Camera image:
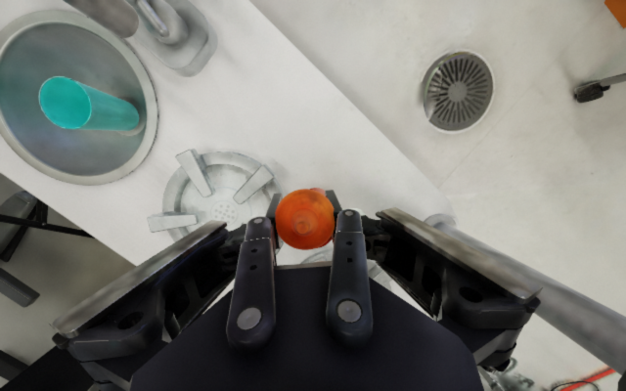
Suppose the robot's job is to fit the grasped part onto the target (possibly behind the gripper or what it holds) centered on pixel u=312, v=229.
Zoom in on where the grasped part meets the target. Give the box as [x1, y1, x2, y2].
[240, 120, 370, 250]
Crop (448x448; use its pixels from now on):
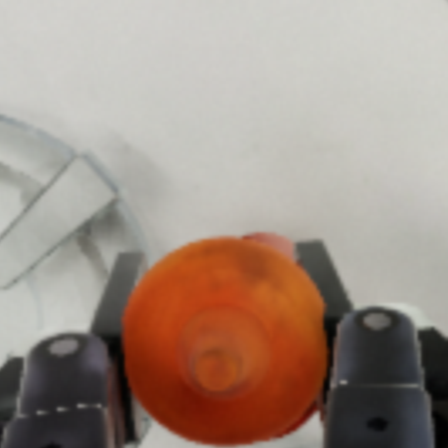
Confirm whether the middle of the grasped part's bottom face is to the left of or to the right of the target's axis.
left
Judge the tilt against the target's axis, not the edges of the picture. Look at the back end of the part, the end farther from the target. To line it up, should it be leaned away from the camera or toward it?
Away
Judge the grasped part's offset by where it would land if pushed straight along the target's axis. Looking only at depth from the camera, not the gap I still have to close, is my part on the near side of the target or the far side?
It's on the near side.
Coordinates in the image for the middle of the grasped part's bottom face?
[226, 341]
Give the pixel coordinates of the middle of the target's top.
[252, 377]
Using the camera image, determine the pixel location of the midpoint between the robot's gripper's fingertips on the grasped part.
[224, 290]
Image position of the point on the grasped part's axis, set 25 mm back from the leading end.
[226, 365]
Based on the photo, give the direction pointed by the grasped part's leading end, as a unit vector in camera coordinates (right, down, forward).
[-0.04, -0.02, 1.00]
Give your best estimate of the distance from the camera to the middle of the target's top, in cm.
15.2 cm
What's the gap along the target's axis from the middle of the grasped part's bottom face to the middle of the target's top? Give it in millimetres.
26.9 mm
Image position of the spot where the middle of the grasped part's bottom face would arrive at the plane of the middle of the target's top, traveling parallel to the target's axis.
[226, 302]
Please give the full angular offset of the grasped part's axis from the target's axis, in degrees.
9.8 deg
